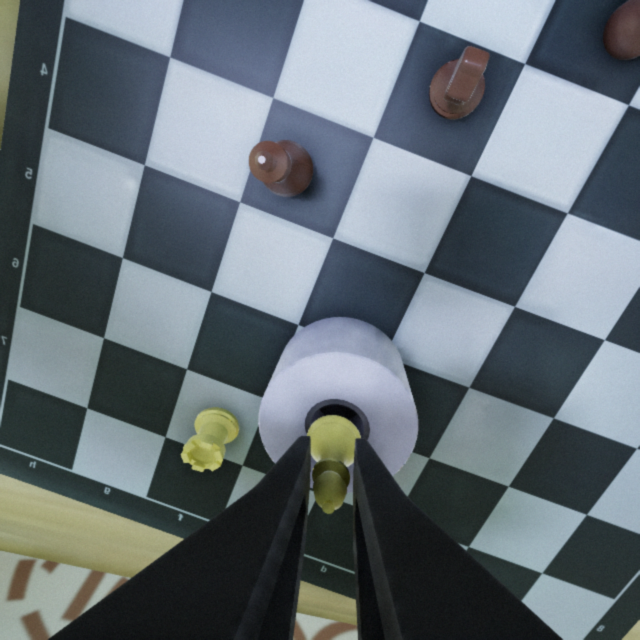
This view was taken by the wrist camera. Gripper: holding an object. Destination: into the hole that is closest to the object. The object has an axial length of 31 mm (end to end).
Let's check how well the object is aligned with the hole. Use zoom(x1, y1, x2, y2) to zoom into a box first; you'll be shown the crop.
zoom(230, 370, 430, 570)
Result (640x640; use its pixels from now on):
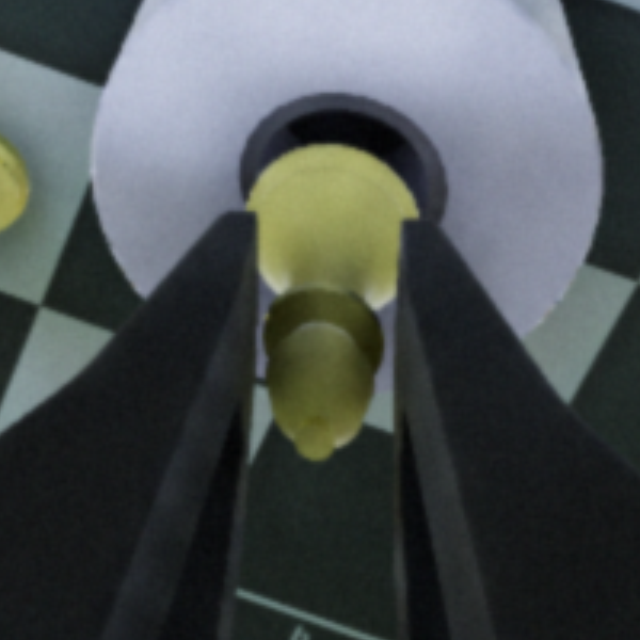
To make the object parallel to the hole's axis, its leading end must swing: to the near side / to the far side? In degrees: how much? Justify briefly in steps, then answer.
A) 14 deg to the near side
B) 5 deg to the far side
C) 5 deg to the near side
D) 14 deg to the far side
If it were straight, the object would be seen about 33° from end-on
It's seen about 28° from end-on
Its rear end leans 33 - 28 = 5° to the near side, so its leading end points to the far side
=> C
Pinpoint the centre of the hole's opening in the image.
(342, 184)
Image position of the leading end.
(333, 221)
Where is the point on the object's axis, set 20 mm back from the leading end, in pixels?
(328, 340)
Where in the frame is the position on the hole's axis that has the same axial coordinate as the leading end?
(340, 223)
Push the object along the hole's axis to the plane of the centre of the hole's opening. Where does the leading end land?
(336, 182)
